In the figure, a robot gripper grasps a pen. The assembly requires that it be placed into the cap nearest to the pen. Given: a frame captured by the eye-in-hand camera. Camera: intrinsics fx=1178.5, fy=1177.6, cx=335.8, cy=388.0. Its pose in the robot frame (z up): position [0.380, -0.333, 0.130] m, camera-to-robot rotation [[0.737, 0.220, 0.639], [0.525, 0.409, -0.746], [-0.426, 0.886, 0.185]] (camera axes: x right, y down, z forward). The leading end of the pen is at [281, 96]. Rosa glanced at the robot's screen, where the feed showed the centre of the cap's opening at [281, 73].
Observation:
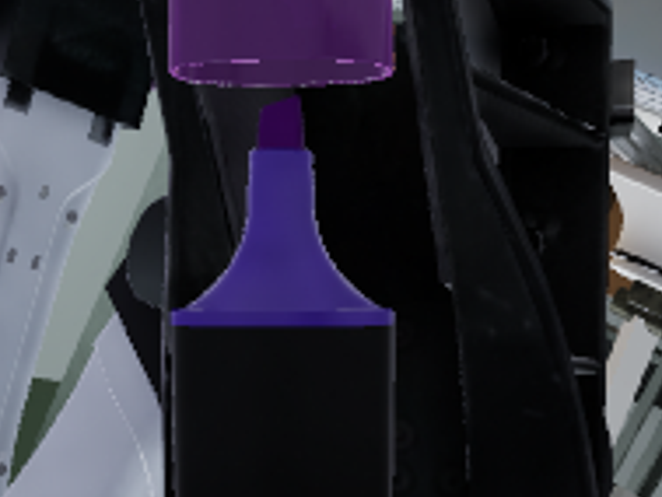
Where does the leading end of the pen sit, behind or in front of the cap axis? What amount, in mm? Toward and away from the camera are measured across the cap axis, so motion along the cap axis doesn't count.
Hard to tell from this view: probably between 4 mm in front and 6 mm behind. I'd look again from closer, or from another side.

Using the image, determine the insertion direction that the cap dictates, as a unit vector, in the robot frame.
[-0.27, -0.35, -0.90]

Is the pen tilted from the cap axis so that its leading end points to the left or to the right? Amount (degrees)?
0 deg

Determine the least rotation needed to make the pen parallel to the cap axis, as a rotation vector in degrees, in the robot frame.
[-1, 0, 0]

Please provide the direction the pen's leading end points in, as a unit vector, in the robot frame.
[-0.28, -0.34, -0.90]

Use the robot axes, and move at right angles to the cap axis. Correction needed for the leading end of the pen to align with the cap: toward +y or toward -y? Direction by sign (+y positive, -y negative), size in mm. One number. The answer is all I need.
1
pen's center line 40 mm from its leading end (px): [283, 422]
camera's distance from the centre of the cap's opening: 14.7 cm
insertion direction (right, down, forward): [-0.01, -1.00, -0.08]
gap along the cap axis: 2 mm
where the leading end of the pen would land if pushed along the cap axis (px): [281, 75]
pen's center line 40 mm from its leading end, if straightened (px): [284, 423]
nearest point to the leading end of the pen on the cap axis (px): [281, 94]
